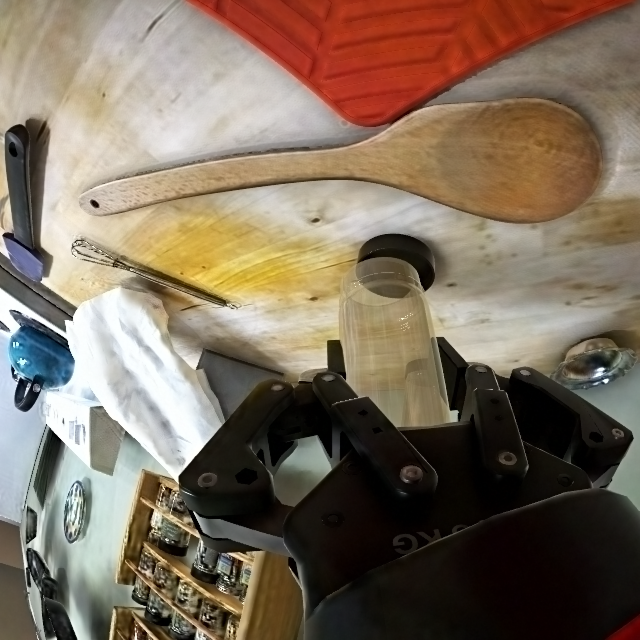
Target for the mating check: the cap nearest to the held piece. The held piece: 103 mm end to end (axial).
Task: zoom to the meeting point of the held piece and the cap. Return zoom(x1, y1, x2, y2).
zoom(190, 100, 530, 440)
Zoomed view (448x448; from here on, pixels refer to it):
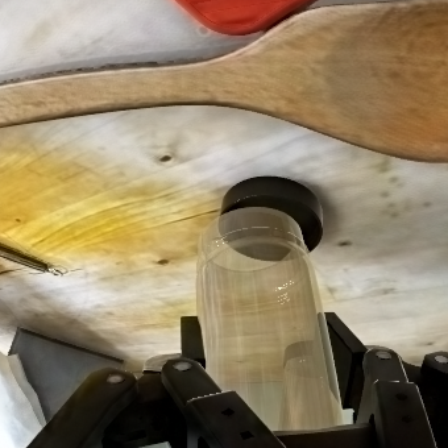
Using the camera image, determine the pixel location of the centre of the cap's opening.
(270, 231)
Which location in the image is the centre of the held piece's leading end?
(250, 243)
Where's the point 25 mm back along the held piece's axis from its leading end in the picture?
(257, 293)
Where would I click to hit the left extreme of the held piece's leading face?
(197, 246)
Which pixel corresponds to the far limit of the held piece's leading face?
(248, 274)
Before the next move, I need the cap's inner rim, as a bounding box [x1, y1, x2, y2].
[220, 196, 320, 260]
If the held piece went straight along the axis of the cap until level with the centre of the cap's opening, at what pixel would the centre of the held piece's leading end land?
(253, 213)
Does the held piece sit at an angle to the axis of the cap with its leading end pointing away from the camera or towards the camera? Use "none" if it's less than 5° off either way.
none
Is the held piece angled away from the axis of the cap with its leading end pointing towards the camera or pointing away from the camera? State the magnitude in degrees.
3° away
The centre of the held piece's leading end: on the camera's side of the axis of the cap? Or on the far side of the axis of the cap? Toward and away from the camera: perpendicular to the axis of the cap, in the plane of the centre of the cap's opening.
camera's side
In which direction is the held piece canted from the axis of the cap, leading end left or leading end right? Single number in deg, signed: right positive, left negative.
-12
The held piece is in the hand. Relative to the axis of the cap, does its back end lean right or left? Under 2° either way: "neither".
right
